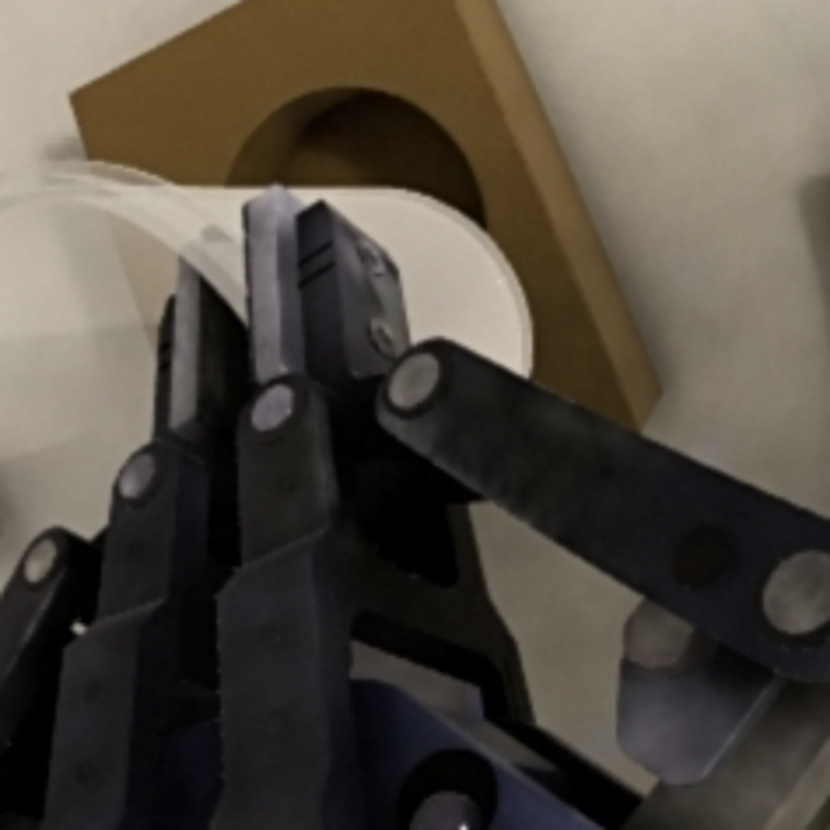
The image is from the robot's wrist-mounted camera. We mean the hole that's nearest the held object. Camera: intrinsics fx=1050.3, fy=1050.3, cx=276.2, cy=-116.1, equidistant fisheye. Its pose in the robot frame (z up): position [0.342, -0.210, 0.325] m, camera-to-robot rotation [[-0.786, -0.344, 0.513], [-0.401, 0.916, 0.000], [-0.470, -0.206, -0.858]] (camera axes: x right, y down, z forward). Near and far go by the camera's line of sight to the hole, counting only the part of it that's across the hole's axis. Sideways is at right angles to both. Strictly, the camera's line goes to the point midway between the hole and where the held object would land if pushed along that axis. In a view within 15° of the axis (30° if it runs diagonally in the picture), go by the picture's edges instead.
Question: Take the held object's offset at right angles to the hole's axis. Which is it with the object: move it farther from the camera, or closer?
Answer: Move it farther from the camera, 13.1 mm.
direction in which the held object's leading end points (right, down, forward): [0.47, 0.20, 0.86]

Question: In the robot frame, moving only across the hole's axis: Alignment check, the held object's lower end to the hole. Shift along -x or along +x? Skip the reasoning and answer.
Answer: +x
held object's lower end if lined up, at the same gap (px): [301, 240]

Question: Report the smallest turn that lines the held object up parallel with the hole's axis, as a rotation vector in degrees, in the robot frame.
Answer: [1, 0, 0]
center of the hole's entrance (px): [345, 231]
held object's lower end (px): [382, 339]
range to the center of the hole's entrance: 30.7 cm
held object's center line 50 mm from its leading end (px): [292, 382]

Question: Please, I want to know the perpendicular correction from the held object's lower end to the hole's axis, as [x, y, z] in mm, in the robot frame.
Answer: [32.0, -12.0, 0.0]

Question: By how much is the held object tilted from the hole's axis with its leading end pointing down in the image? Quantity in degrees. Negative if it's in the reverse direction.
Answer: -0.5
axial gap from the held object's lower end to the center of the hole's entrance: 27.9 mm

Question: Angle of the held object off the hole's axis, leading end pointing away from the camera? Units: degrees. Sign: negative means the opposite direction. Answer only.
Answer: -0.3
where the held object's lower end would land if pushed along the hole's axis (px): [420, 320]
